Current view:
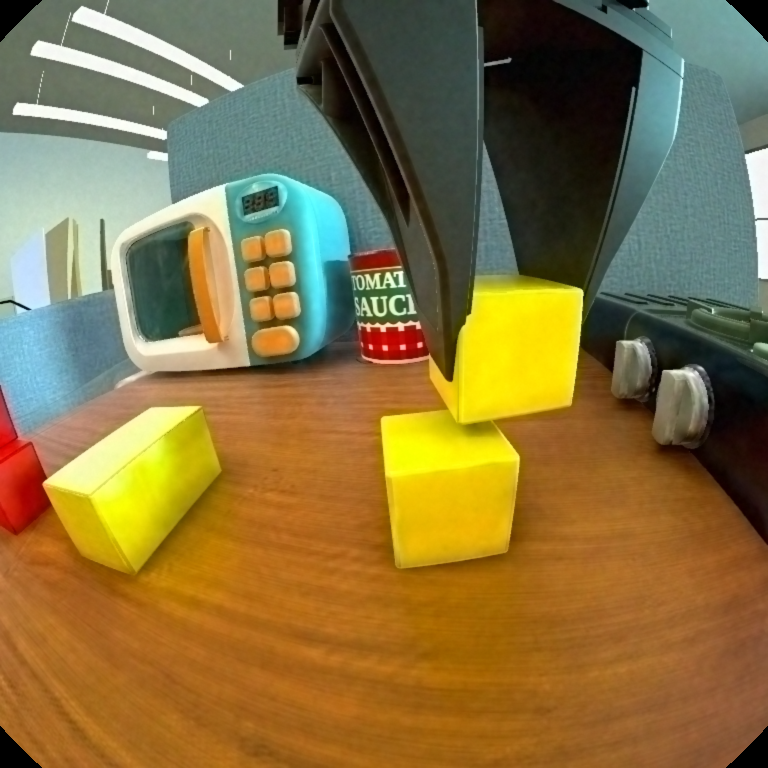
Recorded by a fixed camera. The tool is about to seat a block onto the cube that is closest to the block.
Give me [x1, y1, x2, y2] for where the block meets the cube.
[290, 230, 620, 560]
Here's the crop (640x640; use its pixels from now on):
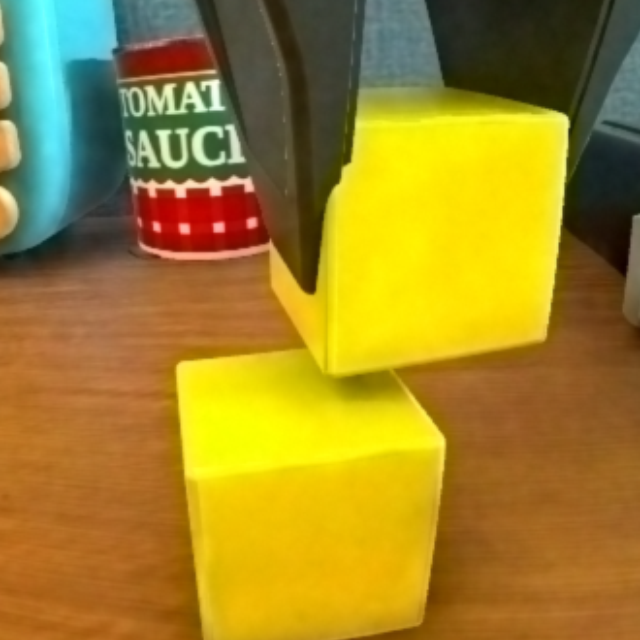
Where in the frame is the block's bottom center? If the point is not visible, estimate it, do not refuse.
[399, 314]
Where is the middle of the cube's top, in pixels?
[295, 395]
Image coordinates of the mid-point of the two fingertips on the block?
[398, 248]
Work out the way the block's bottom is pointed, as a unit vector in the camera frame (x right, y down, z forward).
[0.08, 0.92, 0.39]
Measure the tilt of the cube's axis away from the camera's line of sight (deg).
63°
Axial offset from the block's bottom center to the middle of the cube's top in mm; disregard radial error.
5.3 mm
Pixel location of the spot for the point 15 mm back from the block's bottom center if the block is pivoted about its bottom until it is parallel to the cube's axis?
[399, 207]
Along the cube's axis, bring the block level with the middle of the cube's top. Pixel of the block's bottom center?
[398, 350]
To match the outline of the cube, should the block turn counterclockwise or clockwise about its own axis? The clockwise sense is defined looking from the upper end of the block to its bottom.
Clockwise
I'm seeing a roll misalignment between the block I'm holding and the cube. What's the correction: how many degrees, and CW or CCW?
4° CW
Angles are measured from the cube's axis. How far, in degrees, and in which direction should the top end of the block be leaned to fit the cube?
2° to the left
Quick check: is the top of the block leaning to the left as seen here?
No.
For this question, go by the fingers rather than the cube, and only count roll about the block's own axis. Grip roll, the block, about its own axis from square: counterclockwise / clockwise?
Clockwise
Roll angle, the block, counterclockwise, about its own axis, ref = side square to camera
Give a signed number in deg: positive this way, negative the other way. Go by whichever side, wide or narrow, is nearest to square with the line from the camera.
+25
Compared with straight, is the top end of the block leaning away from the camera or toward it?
Toward
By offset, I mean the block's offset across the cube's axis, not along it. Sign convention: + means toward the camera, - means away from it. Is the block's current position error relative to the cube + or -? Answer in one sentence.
The error is -.
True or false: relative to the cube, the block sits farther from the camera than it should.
True
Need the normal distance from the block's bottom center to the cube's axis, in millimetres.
19.3 mm
